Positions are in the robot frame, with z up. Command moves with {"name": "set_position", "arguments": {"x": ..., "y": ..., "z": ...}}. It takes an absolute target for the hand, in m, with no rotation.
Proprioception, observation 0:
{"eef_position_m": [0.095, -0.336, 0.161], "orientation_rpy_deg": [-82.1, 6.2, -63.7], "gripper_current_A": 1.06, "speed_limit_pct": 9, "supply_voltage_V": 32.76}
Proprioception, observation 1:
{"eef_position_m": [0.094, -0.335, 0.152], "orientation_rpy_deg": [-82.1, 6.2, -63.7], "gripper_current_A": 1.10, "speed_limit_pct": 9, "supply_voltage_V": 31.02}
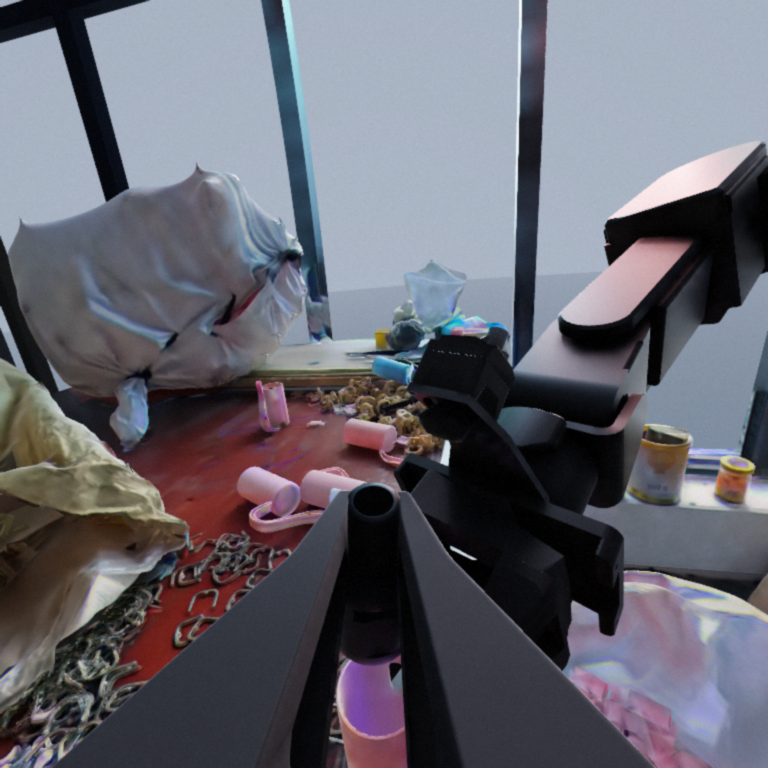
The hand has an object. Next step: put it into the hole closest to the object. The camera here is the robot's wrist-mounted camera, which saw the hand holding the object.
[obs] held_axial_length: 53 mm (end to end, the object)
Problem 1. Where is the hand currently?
[0.094, -0.335, 0.152]
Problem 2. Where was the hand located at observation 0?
[0.095, -0.336, 0.161]
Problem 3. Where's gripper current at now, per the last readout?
1.10 A
